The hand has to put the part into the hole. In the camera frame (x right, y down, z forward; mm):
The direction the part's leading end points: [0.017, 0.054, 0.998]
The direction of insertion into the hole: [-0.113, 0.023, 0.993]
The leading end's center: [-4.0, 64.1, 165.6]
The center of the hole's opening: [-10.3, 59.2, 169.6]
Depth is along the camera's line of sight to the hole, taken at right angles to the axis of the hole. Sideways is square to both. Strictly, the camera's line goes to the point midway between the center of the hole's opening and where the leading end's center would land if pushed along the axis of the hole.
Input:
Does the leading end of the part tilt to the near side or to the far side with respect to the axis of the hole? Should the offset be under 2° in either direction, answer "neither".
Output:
Far side
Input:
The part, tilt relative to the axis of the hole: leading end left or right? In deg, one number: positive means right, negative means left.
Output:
7
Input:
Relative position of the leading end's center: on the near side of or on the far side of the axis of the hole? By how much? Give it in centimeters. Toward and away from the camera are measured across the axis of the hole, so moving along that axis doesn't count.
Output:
Far side, 0.6 cm
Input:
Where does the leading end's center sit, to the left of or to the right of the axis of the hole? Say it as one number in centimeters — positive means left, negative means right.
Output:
-0.5
